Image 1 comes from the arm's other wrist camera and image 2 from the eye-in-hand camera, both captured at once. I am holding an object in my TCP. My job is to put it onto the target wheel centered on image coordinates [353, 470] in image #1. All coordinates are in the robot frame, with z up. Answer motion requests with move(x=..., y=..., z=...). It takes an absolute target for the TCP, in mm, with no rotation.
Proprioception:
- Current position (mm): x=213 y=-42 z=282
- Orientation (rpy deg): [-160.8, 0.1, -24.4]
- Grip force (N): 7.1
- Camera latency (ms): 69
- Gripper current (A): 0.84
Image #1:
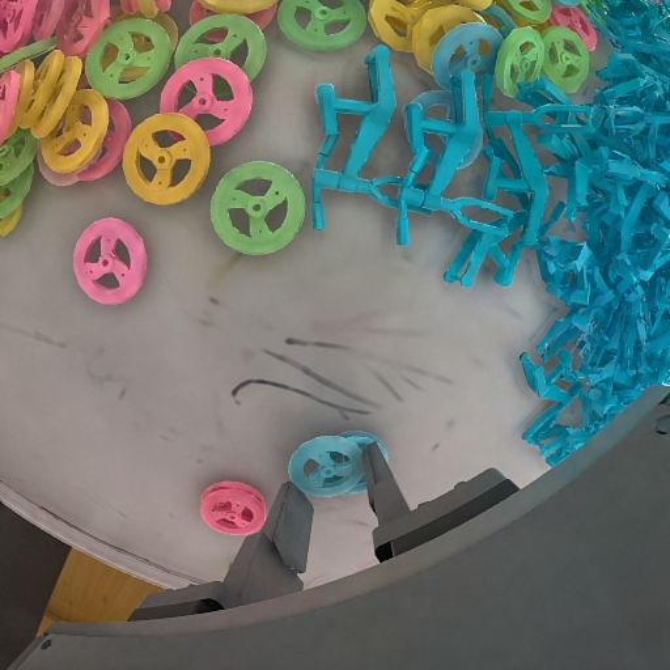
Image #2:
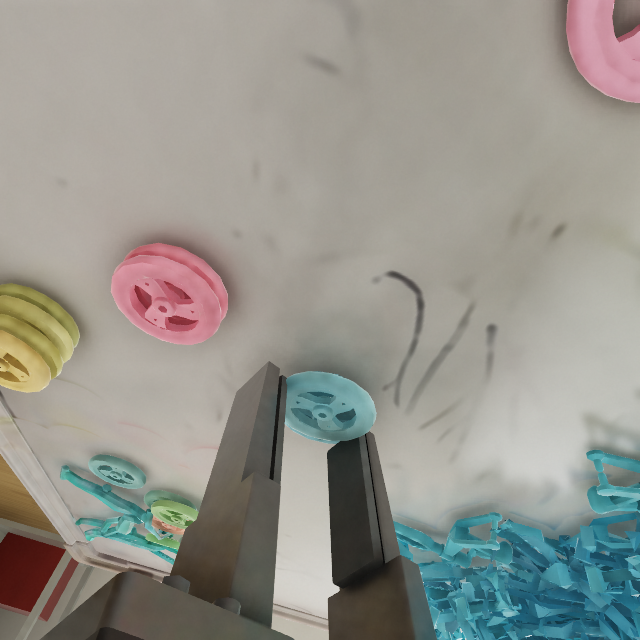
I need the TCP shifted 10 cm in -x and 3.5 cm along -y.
move(x=113, y=-77, z=282)
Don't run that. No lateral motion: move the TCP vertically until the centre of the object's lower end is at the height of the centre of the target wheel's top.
move(x=213, y=-42, z=281)
